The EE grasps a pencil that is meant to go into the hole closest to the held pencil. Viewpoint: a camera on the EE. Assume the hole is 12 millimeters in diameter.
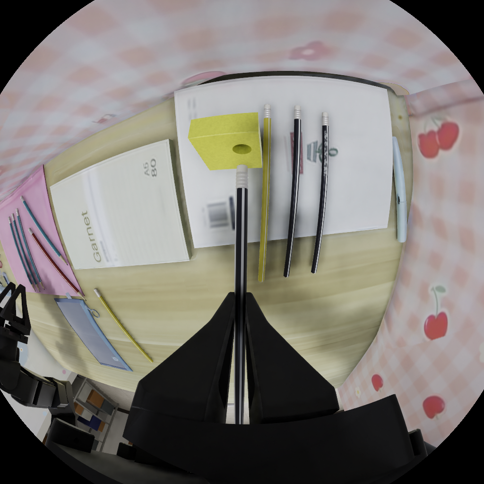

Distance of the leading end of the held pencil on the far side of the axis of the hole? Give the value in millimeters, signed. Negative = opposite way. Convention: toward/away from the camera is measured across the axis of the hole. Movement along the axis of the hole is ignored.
0
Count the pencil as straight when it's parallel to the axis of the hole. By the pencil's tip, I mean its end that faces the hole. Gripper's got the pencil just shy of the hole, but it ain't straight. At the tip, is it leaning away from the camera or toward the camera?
Toward
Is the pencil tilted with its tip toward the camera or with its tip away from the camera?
It's tilted 4° with its tip toward the camera.
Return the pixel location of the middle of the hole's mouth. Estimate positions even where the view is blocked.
(241, 149)
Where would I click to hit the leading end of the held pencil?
(242, 165)
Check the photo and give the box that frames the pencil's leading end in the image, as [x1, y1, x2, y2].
[236, 163, 247, 168]
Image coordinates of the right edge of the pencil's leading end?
(247, 166)
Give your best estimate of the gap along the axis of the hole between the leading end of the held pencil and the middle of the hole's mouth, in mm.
12 mm
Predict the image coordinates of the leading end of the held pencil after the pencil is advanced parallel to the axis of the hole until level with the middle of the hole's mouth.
(242, 149)
